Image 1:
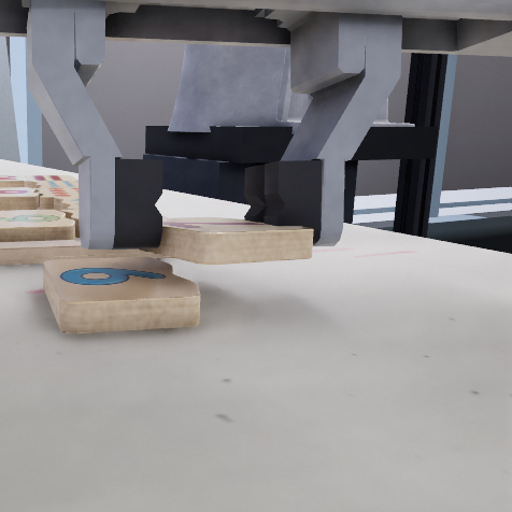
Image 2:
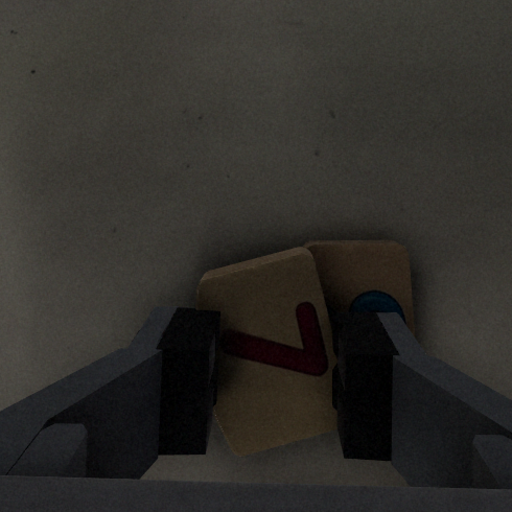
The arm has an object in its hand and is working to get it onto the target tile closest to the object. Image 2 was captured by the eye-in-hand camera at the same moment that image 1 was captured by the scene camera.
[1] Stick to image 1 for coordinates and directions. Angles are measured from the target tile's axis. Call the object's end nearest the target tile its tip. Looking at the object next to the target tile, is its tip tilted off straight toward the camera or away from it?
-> Its tip is tilted off toward the camera.

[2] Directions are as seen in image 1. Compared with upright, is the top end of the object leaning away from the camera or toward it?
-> away

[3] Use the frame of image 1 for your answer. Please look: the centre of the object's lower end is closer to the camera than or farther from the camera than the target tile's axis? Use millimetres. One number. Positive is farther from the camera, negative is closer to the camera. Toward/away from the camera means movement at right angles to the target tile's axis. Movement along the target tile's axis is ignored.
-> 7.7

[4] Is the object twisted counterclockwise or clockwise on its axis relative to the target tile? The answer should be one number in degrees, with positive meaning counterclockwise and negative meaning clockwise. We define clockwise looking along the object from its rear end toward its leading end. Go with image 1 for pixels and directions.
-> 13.9

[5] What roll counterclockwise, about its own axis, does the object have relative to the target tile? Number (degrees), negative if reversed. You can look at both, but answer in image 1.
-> 13.9

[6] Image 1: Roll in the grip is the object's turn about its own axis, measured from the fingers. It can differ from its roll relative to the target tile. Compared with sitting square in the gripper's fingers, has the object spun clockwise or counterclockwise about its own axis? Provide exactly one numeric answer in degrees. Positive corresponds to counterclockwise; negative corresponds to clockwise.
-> 15.9

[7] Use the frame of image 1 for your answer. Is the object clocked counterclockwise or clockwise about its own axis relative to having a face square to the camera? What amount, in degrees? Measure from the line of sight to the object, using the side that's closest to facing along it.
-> 35.2° counterclockwise

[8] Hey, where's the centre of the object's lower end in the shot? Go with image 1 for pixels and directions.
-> (212, 250)

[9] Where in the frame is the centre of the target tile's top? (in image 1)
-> (117, 275)

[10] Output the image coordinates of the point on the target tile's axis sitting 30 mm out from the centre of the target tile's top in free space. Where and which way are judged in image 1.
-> (118, 127)

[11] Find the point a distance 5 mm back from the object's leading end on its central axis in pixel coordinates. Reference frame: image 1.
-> (213, 227)

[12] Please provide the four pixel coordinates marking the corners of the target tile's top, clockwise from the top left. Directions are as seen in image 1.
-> (40, 259), (159, 255), (213, 295), (60, 303)

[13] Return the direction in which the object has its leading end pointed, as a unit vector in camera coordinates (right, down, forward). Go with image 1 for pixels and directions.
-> [-0.01, 0.99, 0.13]

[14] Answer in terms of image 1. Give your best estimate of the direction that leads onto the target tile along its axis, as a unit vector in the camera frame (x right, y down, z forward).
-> [0.00, 0.98, 0.21]

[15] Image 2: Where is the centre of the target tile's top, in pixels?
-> (357, 321)

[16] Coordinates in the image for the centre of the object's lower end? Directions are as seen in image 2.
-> (269, 338)

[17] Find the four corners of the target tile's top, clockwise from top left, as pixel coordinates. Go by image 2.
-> (297, 244), (409, 242), (421, 405), (300, 408)

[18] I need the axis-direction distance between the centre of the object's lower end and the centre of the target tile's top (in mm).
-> 4.2

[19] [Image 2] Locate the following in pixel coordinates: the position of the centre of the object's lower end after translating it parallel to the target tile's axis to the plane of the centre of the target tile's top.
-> (269, 330)

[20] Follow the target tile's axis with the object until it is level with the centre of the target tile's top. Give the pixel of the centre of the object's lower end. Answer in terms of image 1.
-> (212, 269)

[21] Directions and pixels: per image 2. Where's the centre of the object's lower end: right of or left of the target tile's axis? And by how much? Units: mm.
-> 20.6 mm left

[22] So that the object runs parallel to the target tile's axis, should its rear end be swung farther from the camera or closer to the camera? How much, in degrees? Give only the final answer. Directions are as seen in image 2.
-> 3.8° closer

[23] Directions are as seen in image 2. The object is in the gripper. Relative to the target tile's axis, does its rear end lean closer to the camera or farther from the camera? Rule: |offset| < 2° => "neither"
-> farther
